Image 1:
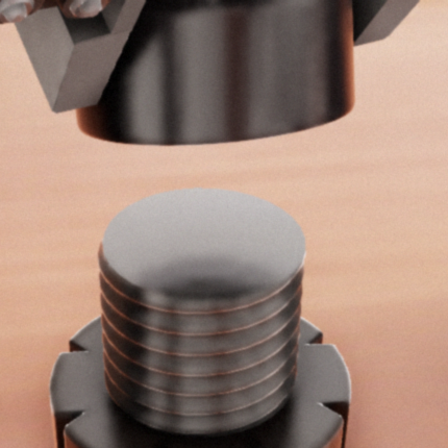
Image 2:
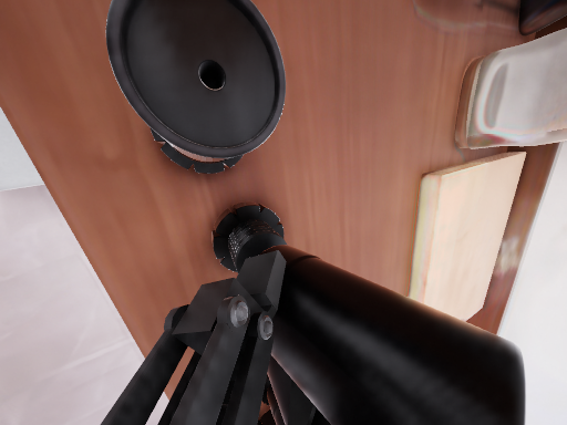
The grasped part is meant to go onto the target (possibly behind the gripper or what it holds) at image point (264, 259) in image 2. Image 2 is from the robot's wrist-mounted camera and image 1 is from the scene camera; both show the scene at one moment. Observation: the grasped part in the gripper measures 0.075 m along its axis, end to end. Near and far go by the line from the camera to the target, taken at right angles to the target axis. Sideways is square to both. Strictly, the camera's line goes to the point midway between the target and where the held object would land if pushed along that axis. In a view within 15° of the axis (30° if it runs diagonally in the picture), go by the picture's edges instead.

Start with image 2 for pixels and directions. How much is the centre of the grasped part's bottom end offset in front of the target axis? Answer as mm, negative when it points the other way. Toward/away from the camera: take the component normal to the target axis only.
0
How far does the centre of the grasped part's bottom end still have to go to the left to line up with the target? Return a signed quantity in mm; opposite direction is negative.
-3
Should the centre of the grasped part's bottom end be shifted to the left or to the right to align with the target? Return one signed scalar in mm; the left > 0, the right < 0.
-3
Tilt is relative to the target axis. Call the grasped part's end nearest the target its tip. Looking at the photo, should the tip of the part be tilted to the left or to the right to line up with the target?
To the right.
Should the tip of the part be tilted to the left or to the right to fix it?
The tip should be tilted to the right.
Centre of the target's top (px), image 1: (203, 240)
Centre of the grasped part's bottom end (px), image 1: (216, 114)
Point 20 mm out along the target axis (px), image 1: (204, 134)
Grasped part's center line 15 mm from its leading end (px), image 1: (208, 16)
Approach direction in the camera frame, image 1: [-0.01, 0.80, 0.61]
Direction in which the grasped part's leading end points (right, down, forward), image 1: [0.08, 0.93, 0.37]
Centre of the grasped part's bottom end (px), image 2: (275, 285)
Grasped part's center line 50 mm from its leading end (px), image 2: (375, 357)
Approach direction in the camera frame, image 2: [-0.41, -0.24, 0.88]
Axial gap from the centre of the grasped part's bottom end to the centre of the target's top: 25 mm
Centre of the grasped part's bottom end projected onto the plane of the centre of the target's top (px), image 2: (260, 262)
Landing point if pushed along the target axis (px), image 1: (214, 247)
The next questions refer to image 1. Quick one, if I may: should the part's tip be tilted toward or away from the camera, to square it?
Away
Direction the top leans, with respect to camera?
Away from the camera.
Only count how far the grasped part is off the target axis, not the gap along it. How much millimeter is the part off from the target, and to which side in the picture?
2 mm to the right
